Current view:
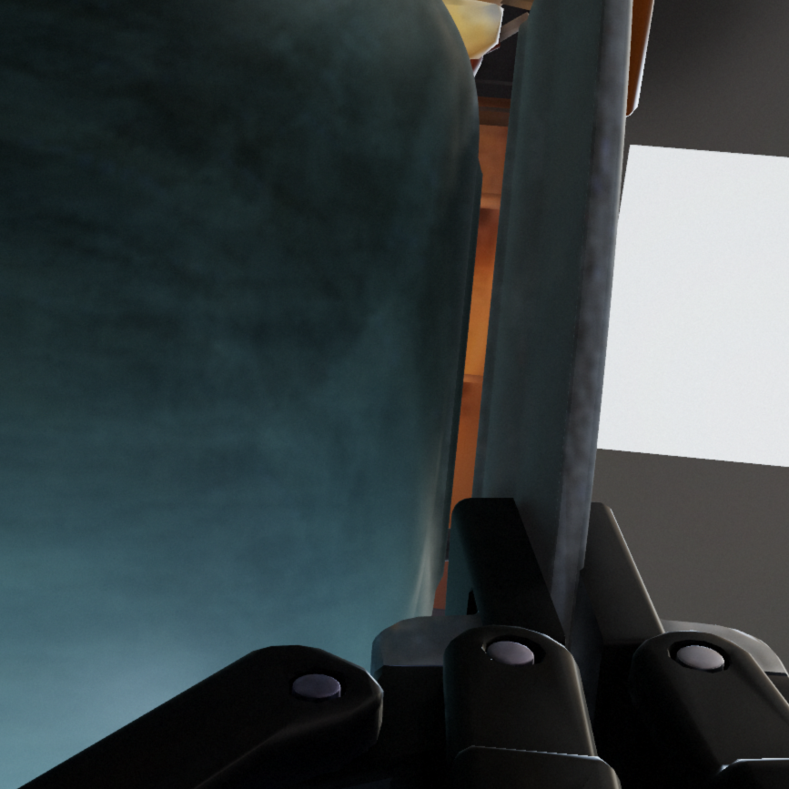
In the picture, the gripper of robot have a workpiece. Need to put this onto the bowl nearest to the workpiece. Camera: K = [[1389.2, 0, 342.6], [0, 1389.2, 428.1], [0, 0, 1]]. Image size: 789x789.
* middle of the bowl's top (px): (462, 376)
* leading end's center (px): (483, 399)
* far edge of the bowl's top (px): (461, 377)
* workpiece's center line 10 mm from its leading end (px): (540, 404)
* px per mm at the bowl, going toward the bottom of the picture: 5.7
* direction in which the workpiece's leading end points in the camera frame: [-0.99, -0.10, 0.10]
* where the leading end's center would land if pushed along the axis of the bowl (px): (460, 396)
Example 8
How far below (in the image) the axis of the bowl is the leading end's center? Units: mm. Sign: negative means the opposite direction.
4
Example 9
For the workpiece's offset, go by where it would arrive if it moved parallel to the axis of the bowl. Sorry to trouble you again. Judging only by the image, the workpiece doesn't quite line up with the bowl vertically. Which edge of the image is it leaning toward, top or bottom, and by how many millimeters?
Bottom, 4 mm
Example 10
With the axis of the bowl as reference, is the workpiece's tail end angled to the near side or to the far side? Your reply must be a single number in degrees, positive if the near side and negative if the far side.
1.5
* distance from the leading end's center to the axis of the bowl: 4 mm
